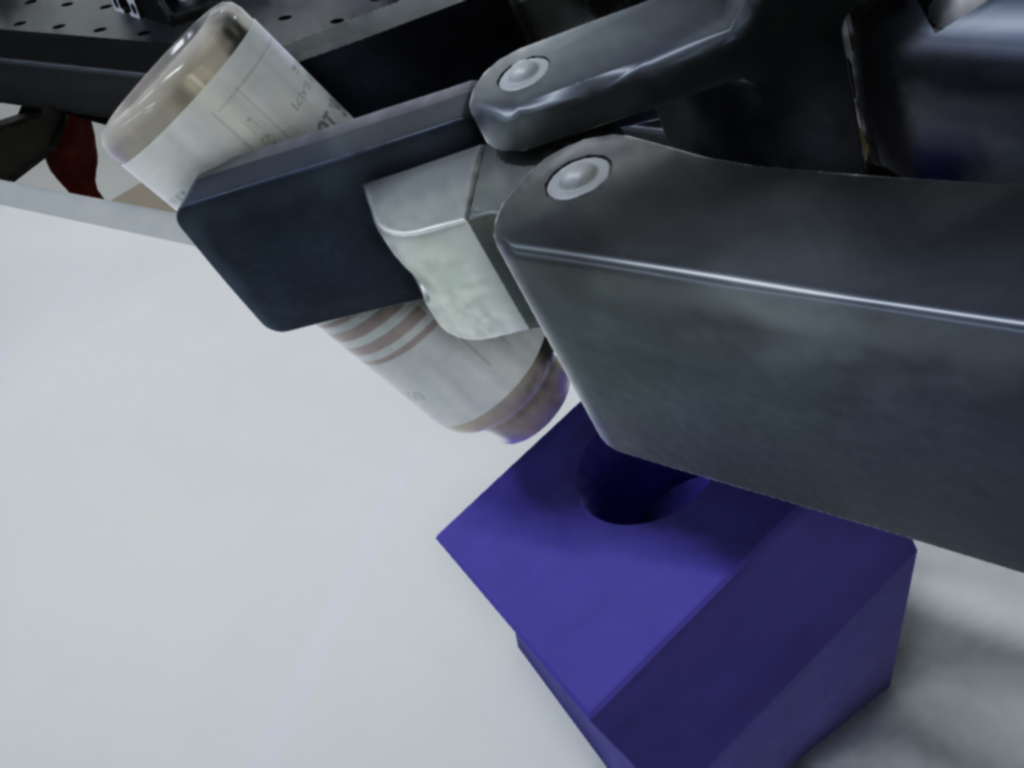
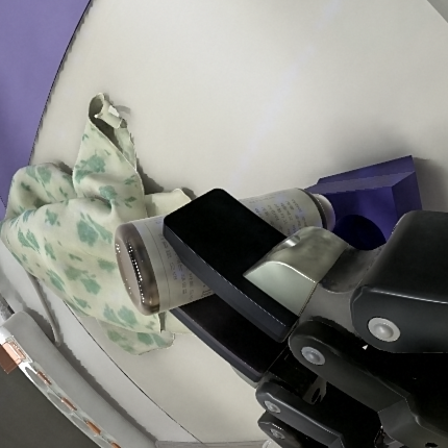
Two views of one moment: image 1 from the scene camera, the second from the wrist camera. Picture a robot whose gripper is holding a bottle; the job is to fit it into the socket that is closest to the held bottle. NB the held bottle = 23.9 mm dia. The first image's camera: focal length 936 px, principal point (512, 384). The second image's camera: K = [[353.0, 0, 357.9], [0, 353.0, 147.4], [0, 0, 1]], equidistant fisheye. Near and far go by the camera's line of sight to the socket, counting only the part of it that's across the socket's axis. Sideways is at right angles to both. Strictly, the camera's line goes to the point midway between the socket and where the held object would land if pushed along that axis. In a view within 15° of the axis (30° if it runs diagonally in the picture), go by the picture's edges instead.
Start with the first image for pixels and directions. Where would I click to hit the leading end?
(529, 401)
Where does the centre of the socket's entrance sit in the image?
(648, 456)
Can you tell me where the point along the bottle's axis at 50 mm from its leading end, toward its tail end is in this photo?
(288, 182)
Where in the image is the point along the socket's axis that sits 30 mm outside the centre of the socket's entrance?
(555, 317)
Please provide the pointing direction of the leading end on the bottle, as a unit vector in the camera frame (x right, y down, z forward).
[0.64, 0.58, 0.51]
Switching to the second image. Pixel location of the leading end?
(318, 215)
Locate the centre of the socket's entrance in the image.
(357, 244)
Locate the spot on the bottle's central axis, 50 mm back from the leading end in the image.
(194, 253)
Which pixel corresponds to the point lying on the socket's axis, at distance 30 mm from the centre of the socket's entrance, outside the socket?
(314, 279)
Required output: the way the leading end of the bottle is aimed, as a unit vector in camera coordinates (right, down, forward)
[0.60, -0.08, 0.80]
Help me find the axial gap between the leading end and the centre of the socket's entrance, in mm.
11.0 mm
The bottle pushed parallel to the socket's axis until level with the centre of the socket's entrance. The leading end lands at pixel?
(334, 206)
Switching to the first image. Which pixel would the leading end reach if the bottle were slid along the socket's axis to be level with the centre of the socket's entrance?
(562, 445)
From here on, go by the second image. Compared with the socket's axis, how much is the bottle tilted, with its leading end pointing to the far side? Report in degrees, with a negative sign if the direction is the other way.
-6
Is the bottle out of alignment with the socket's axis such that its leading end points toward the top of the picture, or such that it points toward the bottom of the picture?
Down
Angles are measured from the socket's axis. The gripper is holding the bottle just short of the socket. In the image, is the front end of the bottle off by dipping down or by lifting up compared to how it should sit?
down
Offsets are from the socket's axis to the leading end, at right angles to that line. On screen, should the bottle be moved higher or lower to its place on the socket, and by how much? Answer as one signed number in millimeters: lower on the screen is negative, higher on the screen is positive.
-17.2 mm
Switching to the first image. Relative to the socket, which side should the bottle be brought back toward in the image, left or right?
Right
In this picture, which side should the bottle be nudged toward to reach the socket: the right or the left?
It should be nudged toward the right.
